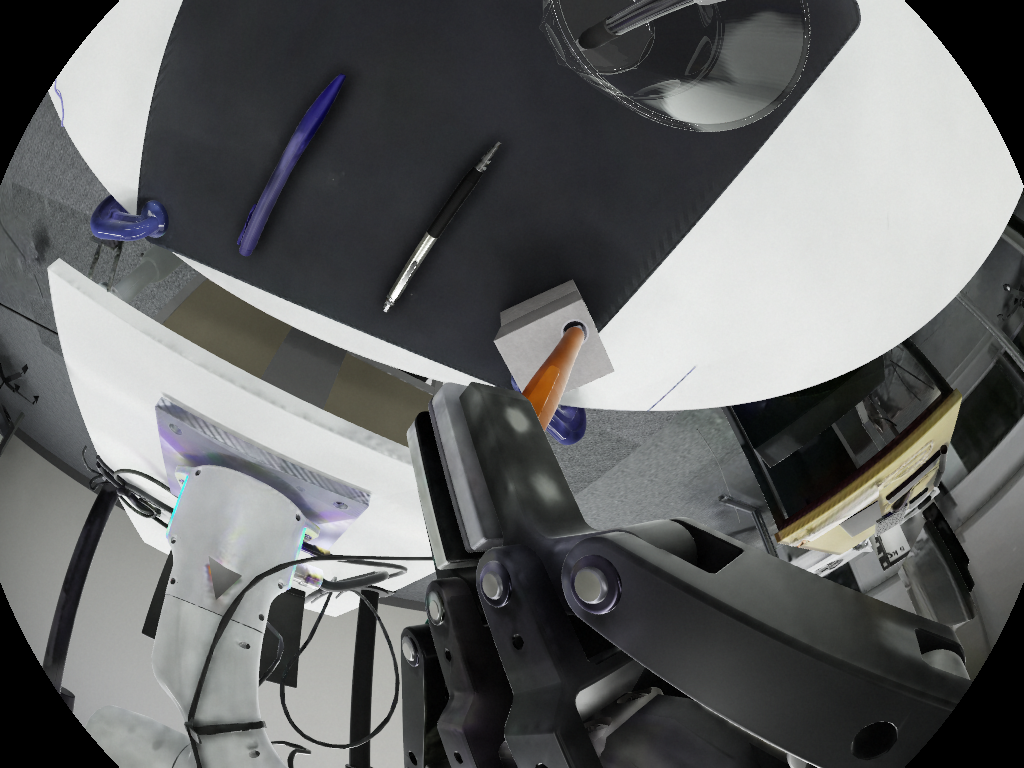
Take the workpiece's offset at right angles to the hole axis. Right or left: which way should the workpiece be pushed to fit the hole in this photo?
It should be pushed to the left.

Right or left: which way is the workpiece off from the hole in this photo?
It's off to the right.

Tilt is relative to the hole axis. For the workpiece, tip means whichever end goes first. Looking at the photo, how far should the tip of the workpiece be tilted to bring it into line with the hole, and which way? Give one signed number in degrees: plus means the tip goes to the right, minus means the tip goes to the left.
-12.0°

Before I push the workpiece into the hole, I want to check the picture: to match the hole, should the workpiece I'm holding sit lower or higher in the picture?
lower

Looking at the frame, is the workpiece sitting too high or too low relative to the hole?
Too high
